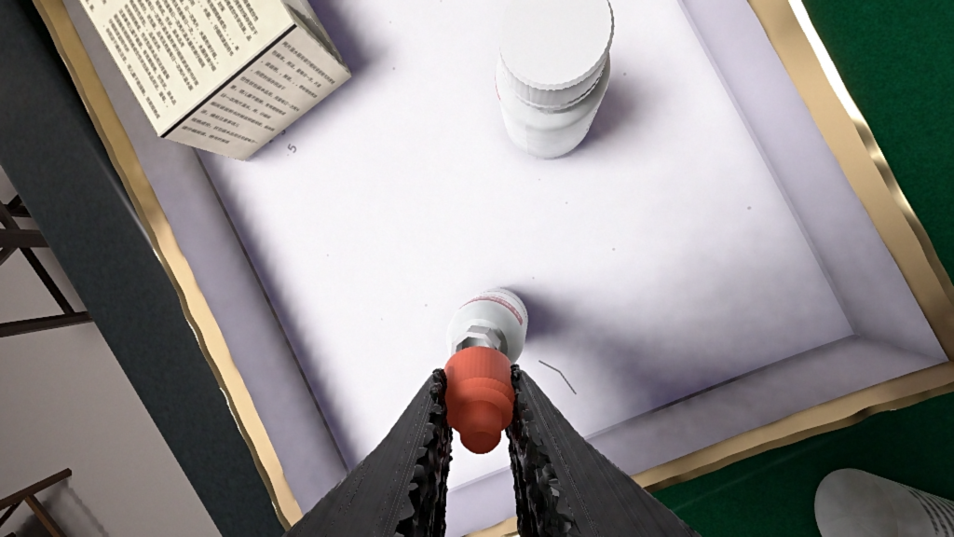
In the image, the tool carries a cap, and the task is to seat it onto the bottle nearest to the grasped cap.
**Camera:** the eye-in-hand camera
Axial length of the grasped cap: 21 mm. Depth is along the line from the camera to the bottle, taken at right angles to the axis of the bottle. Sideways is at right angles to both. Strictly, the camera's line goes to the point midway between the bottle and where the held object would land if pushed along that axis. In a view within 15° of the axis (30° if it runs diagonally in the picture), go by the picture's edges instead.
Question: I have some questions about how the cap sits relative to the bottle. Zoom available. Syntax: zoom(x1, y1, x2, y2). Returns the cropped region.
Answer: zoom(410, 270, 620, 480)
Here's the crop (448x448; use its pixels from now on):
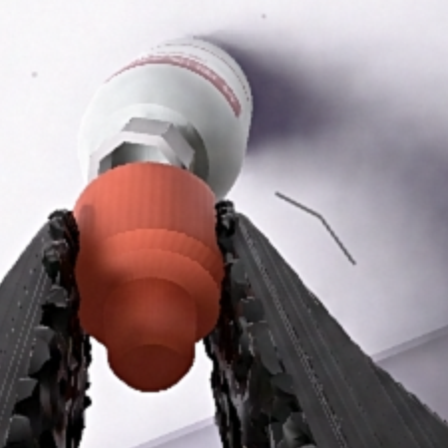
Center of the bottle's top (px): [136, 183]
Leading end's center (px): [146, 224]
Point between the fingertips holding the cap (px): [146, 248]
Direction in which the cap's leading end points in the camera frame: [-0.02, -0.40, 0.92]
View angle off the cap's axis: 40 deg
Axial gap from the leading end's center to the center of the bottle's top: 8.8 mm
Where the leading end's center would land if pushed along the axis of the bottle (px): [156, 201]
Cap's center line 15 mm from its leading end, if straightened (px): [124, 275]
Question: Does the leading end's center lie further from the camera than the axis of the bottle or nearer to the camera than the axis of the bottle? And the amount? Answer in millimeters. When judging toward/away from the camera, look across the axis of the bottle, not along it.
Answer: 0.9 mm further
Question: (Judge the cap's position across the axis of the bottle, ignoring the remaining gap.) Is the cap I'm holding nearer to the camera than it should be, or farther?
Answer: It's farther than it should be.
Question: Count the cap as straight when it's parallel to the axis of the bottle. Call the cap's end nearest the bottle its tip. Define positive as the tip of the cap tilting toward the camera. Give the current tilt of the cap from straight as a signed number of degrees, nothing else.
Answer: 14
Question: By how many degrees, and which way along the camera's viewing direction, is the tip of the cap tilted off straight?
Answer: 14° toward the camera
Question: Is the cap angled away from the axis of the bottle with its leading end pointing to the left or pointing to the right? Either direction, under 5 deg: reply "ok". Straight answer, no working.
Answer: Left
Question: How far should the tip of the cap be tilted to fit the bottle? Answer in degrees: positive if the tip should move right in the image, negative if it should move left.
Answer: +17°
